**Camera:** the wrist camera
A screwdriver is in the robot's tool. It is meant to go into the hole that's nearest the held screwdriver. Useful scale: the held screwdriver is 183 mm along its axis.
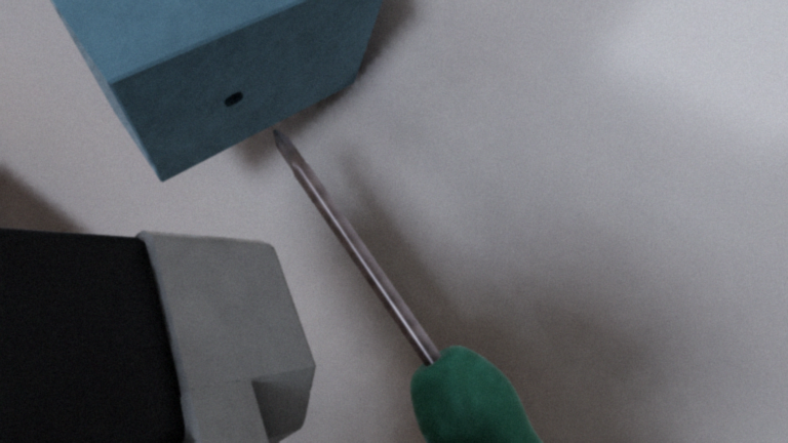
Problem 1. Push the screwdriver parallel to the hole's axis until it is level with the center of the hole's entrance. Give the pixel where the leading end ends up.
(249, 94)
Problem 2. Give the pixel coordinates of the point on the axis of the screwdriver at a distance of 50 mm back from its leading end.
(378, 280)
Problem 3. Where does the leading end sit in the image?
(274, 130)
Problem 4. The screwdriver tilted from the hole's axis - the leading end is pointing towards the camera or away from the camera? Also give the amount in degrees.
away, 1.4°
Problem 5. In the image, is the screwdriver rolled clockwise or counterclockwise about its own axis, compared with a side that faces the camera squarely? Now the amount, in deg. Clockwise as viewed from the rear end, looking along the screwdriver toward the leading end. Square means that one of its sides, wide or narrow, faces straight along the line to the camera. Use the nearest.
Unclear from this view: somewhere between 32.0° clockwise and 2.0° clockwise. I'd look again from closer, or from another side.
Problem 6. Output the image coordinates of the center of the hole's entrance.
(233, 99)
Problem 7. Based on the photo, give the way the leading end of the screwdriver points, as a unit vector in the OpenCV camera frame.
[-0.58, -0.81, 0.10]
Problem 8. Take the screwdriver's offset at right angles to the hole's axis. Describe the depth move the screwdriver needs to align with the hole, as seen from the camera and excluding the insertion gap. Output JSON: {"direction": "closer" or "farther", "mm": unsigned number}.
{"direction": "closer", "mm": 2.6}
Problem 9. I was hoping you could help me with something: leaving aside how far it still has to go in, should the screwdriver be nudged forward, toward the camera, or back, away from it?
forward
